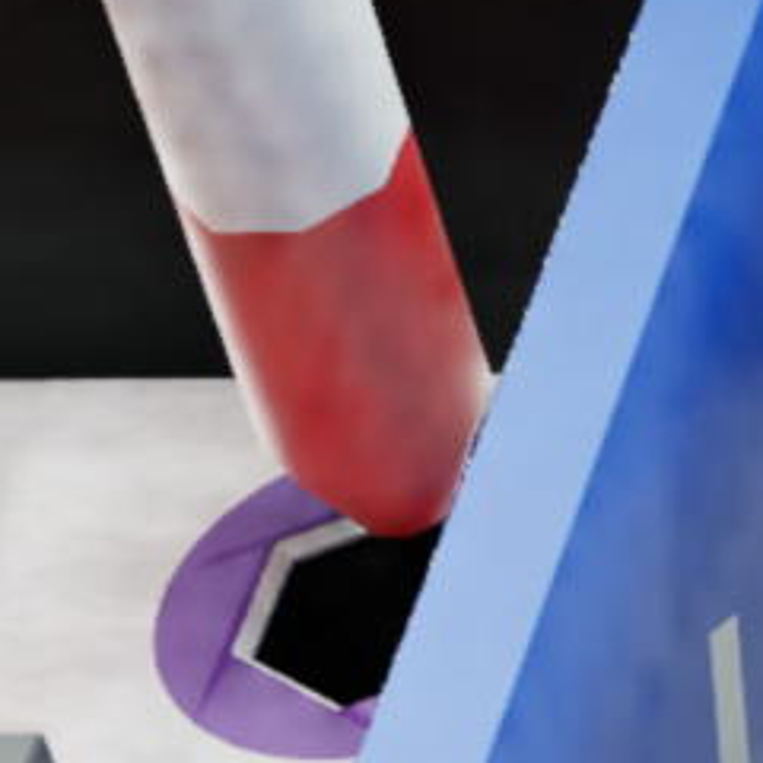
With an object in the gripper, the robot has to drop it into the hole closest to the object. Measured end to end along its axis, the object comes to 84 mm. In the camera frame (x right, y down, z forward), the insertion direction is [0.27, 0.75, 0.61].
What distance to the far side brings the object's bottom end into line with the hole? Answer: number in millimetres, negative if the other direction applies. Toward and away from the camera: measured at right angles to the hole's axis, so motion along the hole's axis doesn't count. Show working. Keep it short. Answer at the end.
Leading end at [407, 506], hole at [380, 592]
Gap along the axis ≈ 2.9 mm
Pushed straight in, it lands at [418, 536]
Its miss has a component of 40.0 px to the far side
Scale that way ≈ 9.13 px/mm
Offset = 40.0 / 9.13 = 4.4 mm
Final answer: -4.4
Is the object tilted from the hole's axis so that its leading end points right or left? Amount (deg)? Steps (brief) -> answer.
Leading end at [407, 506]
30 mm back along its center line: [297, 179]
If it were straight, that would be at [293, 180]
The difference has a component of 4.4 px right
At about 14.85 px/mm, that's 4.4 / 14.85 = 0.3 mm
Its rear end leans asin(0.3 / 30) = 1° that way, so its leading end points left
Final answer: 1 deg left
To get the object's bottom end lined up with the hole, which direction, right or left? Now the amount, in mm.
3.8 mm left
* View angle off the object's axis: 51 deg
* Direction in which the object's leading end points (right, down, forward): [0.26, 0.75, 0.61]
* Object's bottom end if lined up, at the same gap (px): [369, 561]
